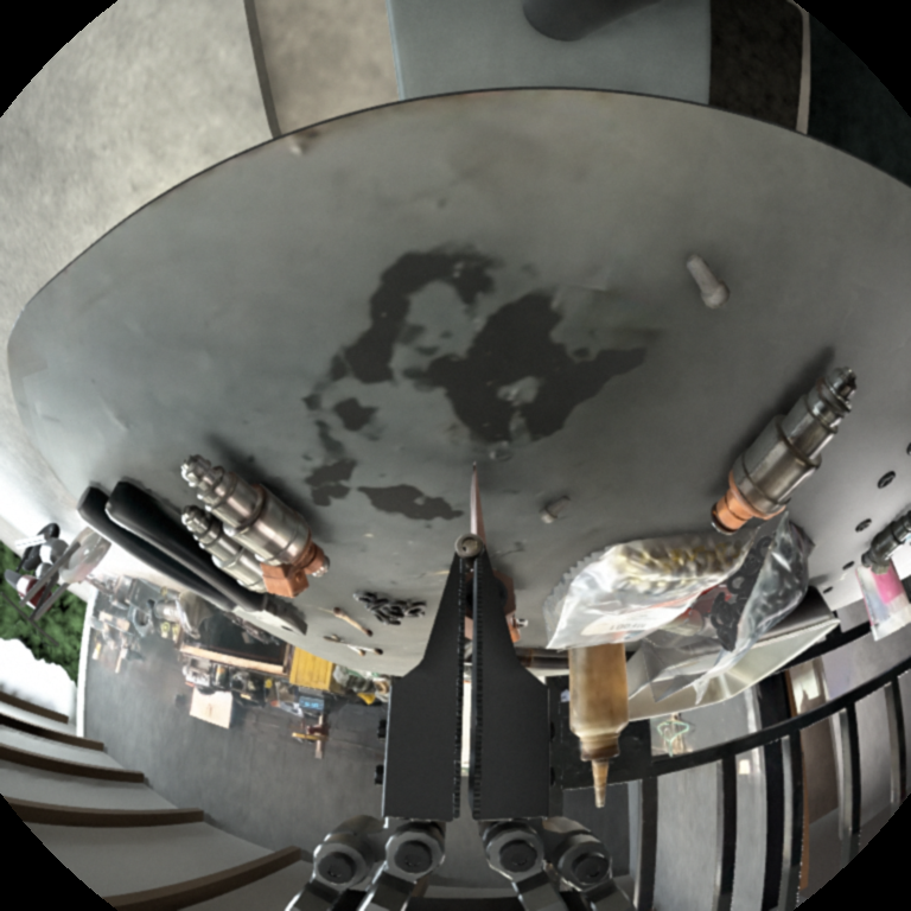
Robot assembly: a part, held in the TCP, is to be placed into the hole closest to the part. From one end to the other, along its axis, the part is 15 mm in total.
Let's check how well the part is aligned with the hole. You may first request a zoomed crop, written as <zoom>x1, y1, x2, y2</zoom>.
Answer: <zoom>400, 480, 560, 640</zoom>
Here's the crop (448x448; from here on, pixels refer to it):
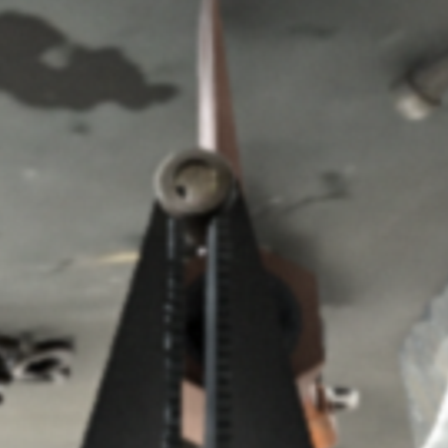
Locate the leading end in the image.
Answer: (209, 234)
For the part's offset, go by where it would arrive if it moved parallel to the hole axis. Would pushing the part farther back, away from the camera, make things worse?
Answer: Yes
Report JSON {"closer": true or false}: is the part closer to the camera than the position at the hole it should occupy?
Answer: {"closer": false}
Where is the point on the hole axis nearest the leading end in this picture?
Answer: (240, 315)
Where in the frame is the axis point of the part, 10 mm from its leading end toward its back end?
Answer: (200, 200)
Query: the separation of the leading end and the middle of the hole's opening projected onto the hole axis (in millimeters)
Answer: 1.2 mm
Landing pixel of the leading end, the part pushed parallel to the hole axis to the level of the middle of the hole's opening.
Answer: (208, 239)
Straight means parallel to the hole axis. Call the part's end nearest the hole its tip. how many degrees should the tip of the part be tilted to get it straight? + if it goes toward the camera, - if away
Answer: +9.6°
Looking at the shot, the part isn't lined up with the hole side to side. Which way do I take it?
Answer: Right
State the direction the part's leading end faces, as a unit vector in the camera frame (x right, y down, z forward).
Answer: [0.12, 0.53, 0.84]
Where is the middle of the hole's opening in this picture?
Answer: (239, 320)
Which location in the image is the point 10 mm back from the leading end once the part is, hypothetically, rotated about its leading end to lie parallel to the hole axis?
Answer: (219, 185)
